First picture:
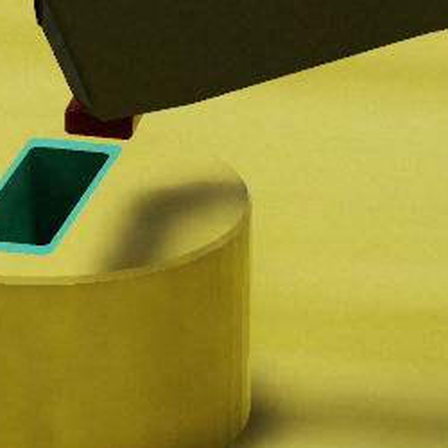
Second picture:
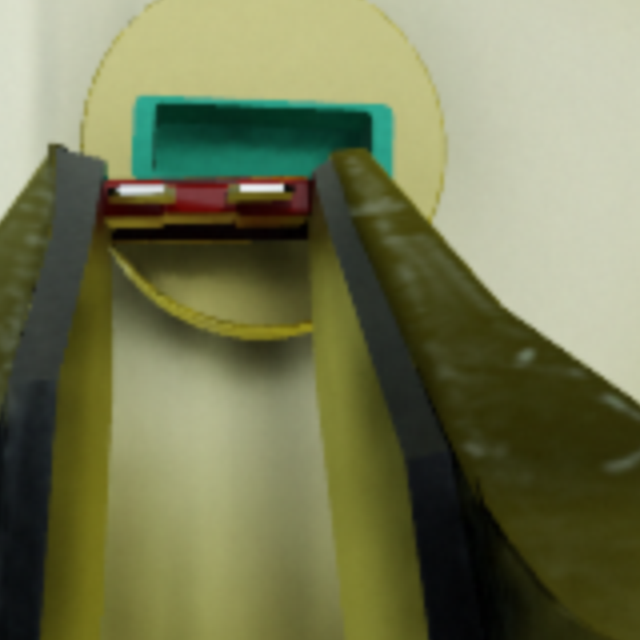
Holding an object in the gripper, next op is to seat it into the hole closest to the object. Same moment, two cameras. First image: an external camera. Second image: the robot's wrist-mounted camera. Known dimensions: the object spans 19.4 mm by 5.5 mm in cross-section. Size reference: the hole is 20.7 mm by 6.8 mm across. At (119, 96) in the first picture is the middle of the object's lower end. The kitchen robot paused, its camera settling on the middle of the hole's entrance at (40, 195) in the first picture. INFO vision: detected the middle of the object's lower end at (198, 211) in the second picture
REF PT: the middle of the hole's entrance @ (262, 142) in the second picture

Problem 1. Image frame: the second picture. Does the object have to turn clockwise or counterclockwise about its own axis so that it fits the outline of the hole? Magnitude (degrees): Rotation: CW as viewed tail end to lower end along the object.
3° clockwise
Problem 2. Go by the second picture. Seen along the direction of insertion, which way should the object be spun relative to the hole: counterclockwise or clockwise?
It should be spun clockwise.
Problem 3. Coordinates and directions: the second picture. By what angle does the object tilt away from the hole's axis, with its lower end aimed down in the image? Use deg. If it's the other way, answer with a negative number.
-2
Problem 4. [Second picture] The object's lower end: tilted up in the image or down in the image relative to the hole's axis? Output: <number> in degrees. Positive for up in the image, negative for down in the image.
+2
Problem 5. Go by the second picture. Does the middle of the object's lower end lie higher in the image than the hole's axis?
No
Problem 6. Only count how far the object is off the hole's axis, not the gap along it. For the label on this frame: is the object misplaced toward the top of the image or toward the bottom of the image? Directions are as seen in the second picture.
Bottom
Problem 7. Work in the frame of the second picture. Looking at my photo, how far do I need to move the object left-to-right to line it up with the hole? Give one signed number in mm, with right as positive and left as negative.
+6.2 mm
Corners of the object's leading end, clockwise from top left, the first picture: (108, 52), (175, 58), (131, 142), (62, 135)
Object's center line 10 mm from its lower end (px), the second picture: (199, 200)
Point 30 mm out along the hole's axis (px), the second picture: (275, 83)
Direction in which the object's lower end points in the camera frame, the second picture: [0.05, 0.25, 0.97]
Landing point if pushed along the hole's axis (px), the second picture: (198, 225)
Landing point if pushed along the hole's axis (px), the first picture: (119, 231)
